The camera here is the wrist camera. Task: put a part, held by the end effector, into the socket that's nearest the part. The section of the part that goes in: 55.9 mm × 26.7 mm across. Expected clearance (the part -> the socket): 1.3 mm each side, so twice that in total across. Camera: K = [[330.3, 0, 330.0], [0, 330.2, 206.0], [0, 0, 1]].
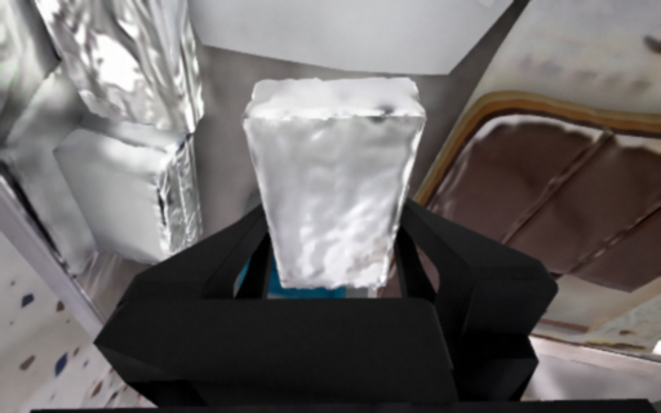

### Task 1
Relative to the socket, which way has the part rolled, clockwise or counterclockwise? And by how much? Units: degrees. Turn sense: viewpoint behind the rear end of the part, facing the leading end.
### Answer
counterclockwise, 6 degrees

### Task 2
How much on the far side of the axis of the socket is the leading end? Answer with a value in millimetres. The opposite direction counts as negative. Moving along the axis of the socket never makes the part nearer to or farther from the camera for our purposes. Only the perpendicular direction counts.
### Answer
-5.5

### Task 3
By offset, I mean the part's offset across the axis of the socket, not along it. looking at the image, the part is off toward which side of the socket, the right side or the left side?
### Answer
the right side

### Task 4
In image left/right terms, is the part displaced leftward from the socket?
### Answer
No

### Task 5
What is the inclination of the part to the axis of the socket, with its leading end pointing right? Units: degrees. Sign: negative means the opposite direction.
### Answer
11

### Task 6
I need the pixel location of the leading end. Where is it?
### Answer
(332, 271)

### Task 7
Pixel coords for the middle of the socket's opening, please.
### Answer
(295, 274)

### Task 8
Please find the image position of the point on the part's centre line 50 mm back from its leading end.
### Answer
(333, 210)

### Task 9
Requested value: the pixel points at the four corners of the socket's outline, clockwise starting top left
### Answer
(254, 246), (343, 263), (339, 305), (241, 286)

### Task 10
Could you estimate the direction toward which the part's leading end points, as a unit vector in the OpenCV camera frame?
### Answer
[0.00, 0.67, 0.74]

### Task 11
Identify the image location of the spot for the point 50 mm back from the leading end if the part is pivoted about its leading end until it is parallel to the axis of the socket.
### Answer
(355, 212)

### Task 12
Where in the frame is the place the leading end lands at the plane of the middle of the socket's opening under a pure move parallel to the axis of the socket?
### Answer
(324, 291)
